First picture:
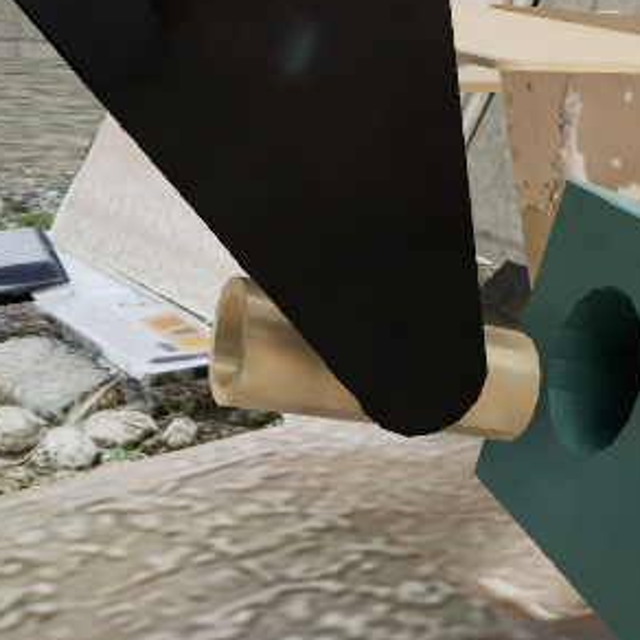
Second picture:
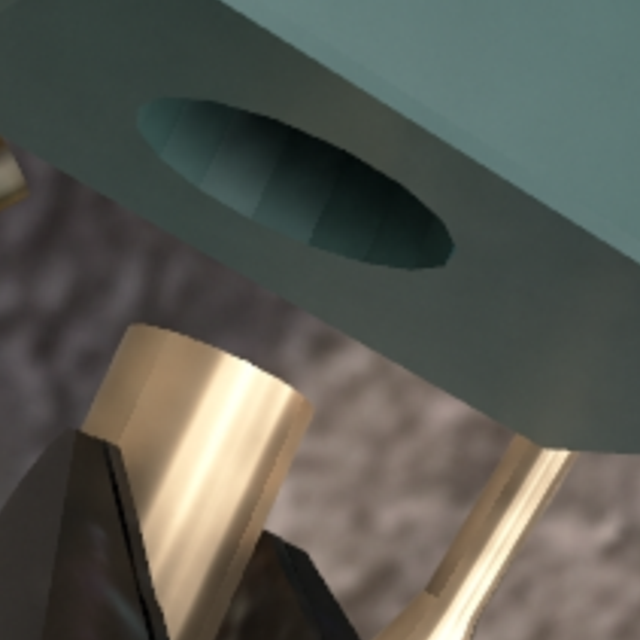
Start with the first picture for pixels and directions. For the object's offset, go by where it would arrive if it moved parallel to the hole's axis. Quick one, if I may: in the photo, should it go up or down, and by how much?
Up, 2.4 mm
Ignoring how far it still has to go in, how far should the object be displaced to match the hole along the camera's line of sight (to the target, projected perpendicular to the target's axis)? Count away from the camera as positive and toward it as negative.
+0.6 mm
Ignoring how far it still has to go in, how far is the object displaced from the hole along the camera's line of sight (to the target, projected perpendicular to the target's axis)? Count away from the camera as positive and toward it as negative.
-0.6 mm
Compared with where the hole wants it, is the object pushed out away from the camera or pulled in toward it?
Pulled in
